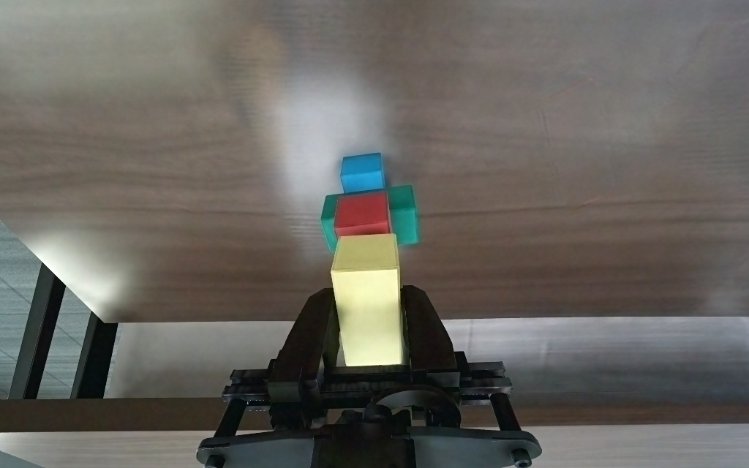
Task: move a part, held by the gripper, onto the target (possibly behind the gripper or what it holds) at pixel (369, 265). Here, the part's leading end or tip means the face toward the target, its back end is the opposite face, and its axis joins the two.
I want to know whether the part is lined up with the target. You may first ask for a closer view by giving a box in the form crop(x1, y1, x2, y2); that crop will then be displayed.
crop(280, 200, 460, 380)
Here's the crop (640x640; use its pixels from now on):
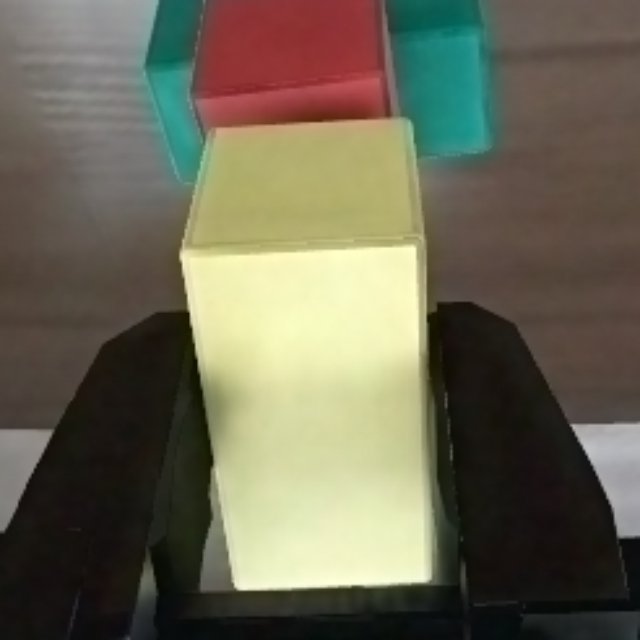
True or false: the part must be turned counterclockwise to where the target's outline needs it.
True
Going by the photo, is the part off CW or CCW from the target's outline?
It's off 5.3° CW.
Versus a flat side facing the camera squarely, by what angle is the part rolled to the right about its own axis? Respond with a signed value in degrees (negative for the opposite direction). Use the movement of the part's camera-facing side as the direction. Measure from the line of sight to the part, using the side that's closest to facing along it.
-3.9
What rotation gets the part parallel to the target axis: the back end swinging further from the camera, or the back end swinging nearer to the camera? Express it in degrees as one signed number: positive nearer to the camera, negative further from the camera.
-9.9
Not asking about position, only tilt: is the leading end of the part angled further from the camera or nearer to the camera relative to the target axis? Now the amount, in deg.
Further, 9.9°
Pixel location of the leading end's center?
[322, 296]
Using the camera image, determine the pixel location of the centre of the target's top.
[318, 231]
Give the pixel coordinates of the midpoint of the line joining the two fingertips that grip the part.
[319, 367]
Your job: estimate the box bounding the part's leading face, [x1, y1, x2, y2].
[205, 115, 419, 445]
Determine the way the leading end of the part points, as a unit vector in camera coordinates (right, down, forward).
[-0.01, -0.50, 0.87]
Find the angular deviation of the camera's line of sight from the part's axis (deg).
39.1°
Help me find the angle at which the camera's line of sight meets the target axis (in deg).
45.7°
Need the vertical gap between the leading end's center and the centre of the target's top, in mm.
14 mm
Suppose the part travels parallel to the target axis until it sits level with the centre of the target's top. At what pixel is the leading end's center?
[322, 231]
